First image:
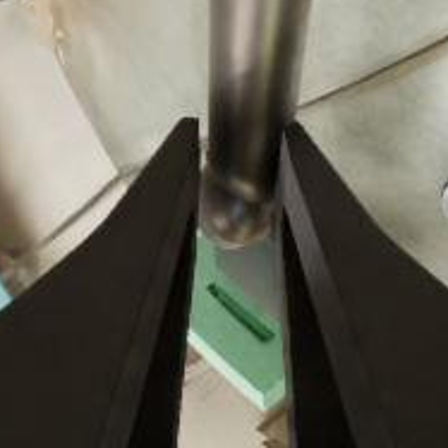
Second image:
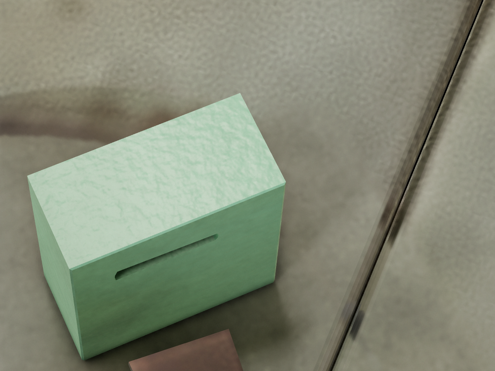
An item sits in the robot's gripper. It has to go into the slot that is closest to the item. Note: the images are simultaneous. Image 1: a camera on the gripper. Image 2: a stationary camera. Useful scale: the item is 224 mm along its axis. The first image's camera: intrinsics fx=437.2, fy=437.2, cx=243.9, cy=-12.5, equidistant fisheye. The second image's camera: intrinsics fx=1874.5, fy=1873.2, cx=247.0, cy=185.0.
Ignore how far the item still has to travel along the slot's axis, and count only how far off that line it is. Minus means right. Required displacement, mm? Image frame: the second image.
-8.1 mm
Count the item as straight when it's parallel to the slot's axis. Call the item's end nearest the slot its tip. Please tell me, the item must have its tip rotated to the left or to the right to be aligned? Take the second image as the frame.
To the left.
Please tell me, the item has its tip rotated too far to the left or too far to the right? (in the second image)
Too far to the right.
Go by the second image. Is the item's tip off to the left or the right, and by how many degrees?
The right, 5°
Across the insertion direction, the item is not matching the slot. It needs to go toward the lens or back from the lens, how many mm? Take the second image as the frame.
Back from the lens, 1.2 mm.
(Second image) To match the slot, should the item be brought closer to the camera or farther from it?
Farther
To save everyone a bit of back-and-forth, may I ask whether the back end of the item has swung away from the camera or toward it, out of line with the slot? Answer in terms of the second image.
Away
